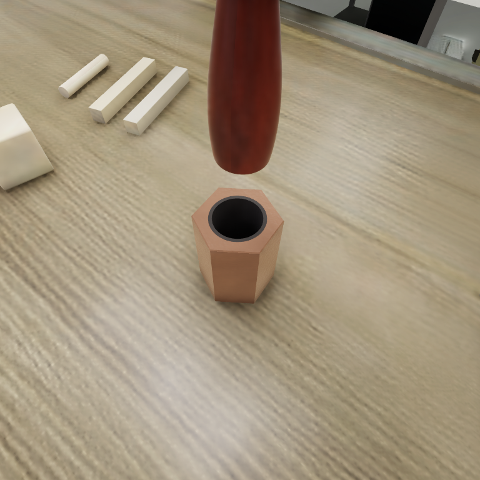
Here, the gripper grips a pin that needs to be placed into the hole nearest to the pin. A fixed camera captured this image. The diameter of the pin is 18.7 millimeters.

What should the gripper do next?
Move the pin 1.0 mm left and 3.0 mm away from the camera. Then push it straight in.
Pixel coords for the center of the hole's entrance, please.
(237, 217)
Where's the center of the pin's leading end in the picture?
(241, 155)
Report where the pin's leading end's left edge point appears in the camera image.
(213, 154)
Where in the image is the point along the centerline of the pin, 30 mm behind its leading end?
(245, 53)
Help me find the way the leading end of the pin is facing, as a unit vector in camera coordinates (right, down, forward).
[-0.03, 0.56, 0.83]
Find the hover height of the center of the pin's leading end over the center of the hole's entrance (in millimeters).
33.3 mm
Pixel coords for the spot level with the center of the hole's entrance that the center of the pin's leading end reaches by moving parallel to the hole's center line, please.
(240, 224)
